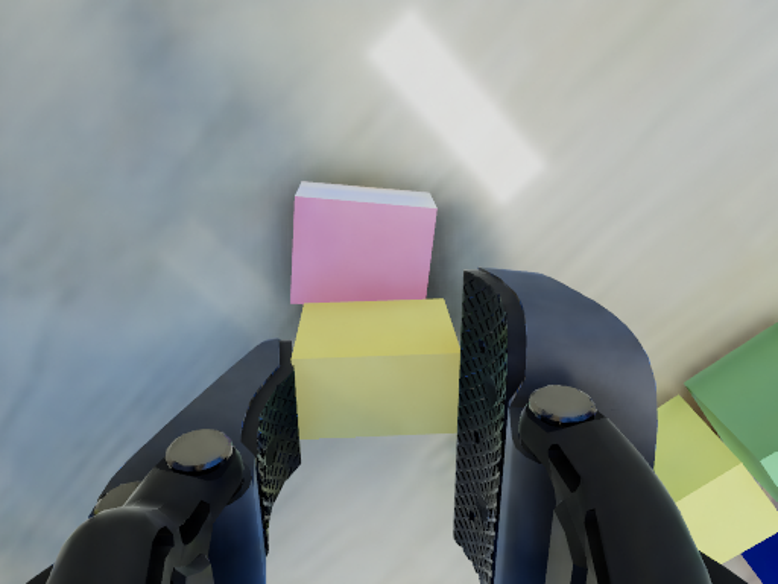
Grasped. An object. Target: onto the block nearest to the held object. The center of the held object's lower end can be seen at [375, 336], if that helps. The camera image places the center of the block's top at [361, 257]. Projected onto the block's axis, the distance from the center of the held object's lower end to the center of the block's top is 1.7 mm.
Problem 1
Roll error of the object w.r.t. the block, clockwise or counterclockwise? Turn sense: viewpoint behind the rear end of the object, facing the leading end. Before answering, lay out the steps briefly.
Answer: Across its leading end, its midline runs from [306, 338] to [443, 333]
Matched to the block, that would run from [306, 331] to [443, 341]
So it's rolled about 7° counterclockwise
So: counterclockwise
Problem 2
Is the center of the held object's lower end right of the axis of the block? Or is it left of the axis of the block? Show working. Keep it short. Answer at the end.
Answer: Leading end at [375, 336], block at [361, 257]
Gap along the axis ≈ 1.7 mm
Pushed straight on, it lands at [375, 332]
Its miss has a component of 12.1 px right
Scale that way ≈ 4.59 px/mm
Offset = 12.1 / 4.59 = 2.6 mm
So: right
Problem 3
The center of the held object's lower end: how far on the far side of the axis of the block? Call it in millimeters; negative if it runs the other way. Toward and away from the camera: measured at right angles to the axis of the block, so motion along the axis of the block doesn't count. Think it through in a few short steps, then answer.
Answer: Leading end at [375, 336], block at [361, 257]
Gap along the axis ≈ 1.7 mm
Pushed straight on, it lands at [375, 332]
Its miss has a component of 75.9 px away from the camera
Scale that way ≈ 4.27 px/mm
Offset = 75.9 / 4.27 = 17.8 mm
So: 17.8
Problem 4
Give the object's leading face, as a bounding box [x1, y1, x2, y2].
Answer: [304, 298, 443, 372]
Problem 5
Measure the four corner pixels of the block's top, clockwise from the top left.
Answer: [294, 195], [437, 207], [424, 313], [289, 303]
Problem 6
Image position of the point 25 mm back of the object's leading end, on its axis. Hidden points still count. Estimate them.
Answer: [377, 394]
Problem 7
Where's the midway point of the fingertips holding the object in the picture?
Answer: [376, 358]
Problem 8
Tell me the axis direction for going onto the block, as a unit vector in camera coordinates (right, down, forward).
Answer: [-0.04, -0.36, 0.93]
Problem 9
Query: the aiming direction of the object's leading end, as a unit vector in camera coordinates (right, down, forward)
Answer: [-0.03, -0.36, 0.93]
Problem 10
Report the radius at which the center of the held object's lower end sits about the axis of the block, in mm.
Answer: 18.0 mm
